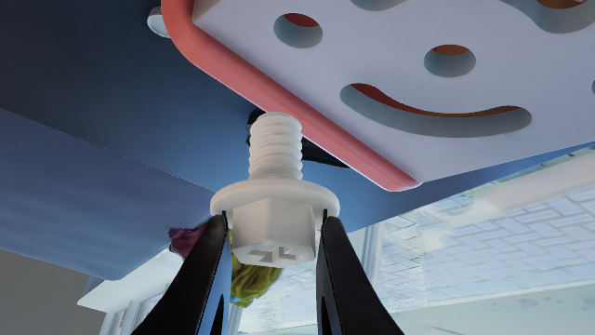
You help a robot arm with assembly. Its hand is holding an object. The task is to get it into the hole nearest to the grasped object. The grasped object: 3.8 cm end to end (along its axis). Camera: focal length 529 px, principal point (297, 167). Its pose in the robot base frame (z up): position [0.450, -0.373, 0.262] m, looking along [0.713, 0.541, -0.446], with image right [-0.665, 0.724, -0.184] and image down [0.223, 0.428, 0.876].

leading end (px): (277, 122)
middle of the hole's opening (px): (297, 31)
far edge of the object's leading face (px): (274, 134)
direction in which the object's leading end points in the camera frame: [-0.01, -0.89, 0.46]
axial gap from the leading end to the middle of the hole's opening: 33 mm
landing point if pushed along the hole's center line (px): (299, 32)

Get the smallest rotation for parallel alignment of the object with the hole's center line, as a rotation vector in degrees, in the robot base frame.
[8, 8, 0]

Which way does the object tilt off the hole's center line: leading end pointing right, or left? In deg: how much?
11° left

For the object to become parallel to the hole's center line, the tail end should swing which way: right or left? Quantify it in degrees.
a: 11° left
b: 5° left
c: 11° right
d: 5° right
a

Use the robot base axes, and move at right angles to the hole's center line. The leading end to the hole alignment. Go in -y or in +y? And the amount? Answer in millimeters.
0 mm

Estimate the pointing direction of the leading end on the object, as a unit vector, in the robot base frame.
[0.13, -0.14, -0.98]

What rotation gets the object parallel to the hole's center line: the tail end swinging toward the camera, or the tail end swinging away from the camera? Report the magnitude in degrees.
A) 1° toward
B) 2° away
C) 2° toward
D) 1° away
B

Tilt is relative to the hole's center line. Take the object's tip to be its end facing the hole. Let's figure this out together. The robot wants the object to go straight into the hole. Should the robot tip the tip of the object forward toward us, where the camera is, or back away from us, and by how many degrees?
Forward toward us, 2 degrees.

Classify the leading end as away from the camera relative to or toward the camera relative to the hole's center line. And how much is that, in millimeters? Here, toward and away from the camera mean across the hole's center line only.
0 mm
